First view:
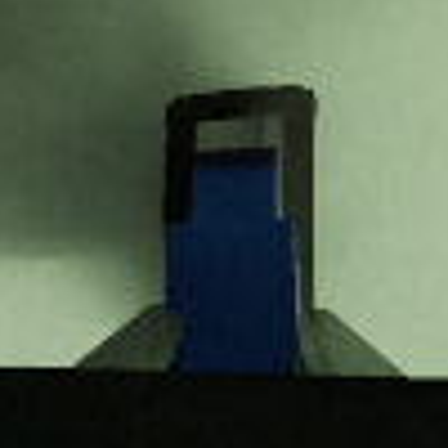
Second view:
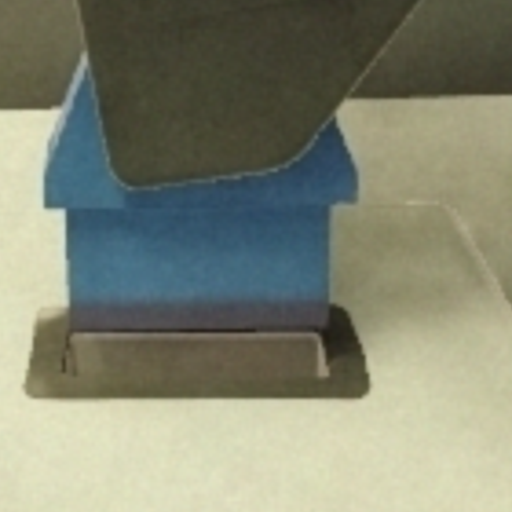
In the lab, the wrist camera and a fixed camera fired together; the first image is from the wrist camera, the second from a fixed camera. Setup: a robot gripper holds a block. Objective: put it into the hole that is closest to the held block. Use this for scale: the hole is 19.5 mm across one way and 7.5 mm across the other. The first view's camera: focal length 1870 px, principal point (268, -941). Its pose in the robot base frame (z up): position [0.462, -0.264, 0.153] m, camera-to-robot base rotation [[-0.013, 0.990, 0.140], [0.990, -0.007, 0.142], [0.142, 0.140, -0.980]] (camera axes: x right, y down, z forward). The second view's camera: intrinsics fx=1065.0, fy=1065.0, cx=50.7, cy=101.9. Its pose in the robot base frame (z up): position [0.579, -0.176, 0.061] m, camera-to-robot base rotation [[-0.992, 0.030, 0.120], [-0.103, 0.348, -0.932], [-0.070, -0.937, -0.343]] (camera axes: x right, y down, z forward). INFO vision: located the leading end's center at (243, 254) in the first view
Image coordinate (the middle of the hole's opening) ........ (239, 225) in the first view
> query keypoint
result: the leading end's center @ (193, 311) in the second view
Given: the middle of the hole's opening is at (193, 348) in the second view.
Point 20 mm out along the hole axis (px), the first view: (275, 436)
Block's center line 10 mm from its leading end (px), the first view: (240, 354)
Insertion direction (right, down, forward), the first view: [-0.14, -0.14, 0.98]
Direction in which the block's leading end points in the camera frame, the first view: [0.01, -0.12, 0.99]
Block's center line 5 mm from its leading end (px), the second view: (193, 247)
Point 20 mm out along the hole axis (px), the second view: (186, 98)
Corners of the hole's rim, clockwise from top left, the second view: (68, 322), (319, 321), (333, 378), (59, 378)
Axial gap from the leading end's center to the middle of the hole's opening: 3.2 mm
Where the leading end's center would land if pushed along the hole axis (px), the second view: (194, 348)
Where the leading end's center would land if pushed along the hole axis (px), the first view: (238, 225)
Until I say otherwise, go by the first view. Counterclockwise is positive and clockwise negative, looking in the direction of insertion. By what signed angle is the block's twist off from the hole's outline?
+4°
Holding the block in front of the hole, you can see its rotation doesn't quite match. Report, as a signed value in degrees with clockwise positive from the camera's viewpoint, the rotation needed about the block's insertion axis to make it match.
+4 degrees
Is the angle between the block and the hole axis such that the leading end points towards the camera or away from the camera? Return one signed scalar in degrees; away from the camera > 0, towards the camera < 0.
3
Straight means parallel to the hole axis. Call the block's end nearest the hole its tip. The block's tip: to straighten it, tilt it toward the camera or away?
Toward, by 3°.
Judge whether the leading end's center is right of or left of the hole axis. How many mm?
0.1 mm left
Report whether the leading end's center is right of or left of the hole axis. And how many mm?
0.1 mm left
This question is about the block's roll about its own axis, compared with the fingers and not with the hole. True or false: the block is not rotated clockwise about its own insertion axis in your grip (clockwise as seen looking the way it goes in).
True
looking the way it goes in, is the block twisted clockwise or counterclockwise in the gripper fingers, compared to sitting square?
counterclockwise
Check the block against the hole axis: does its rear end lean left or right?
Left
